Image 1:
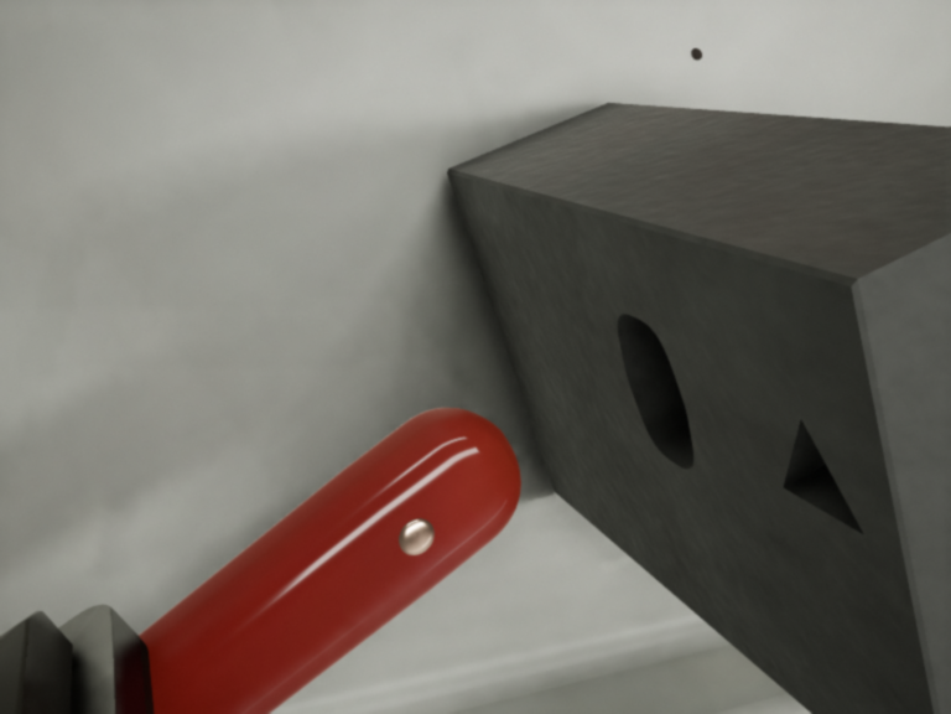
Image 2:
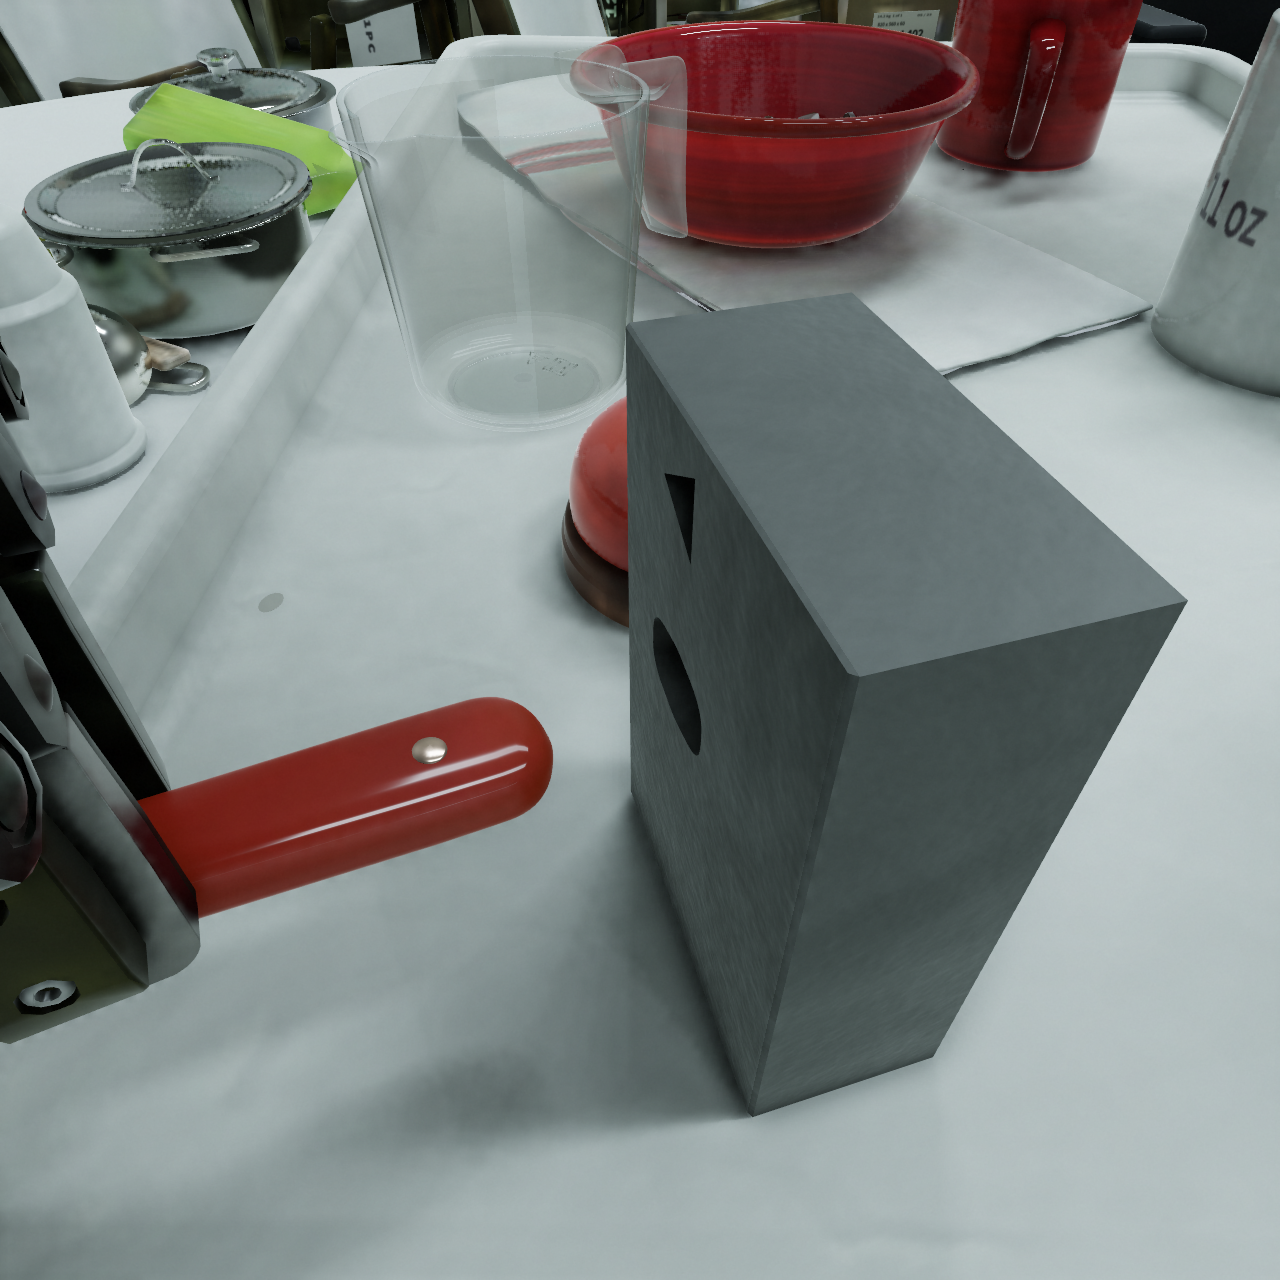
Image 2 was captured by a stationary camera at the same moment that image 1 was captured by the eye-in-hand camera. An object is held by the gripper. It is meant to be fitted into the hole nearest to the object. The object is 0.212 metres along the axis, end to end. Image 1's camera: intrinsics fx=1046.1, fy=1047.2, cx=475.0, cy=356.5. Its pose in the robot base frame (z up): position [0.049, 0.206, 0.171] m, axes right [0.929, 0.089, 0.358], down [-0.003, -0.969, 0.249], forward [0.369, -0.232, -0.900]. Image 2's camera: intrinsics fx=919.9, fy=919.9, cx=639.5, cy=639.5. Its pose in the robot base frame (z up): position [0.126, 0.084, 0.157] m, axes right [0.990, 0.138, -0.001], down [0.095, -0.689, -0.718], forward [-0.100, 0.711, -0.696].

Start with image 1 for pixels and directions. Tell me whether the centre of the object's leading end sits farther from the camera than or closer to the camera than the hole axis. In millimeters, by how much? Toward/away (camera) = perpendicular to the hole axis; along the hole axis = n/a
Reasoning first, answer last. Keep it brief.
Image 1: leading end at (504, 438), hole at (654, 392)
Image 2: leading end at (547, 740), hole at (675, 684)
Let g be the gap along the axis, d the offset away from image 1's camera, and s the offset downward in image 1
s ≈ -3.2 mm
In image 1 it looks 19.4 mm out along the axis: 0.93 g + 0.37 d = 19.4
In image 2 it looks 3.7 mm across the axis (down is positive): 0.93 d + 0.36 s = 3.7
Solving: g = 18.8 mm, d = 5.2 mm
=> farther, 5.2 mm
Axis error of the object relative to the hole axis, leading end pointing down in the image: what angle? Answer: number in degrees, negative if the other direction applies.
-12
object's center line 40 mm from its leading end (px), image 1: (242, 643)
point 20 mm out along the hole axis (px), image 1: (516, 461)
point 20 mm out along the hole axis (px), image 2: (537, 715)
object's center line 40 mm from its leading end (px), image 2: (251, 831)
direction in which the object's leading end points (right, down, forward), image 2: [0.89, -0.24, 0.39]
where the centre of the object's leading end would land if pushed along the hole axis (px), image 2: (673, 711)
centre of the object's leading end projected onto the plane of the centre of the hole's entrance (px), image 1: (630, 376)
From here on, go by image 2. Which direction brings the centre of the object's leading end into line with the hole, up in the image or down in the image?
up
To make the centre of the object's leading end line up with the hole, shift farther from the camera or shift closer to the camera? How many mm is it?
closer, 4.9 mm
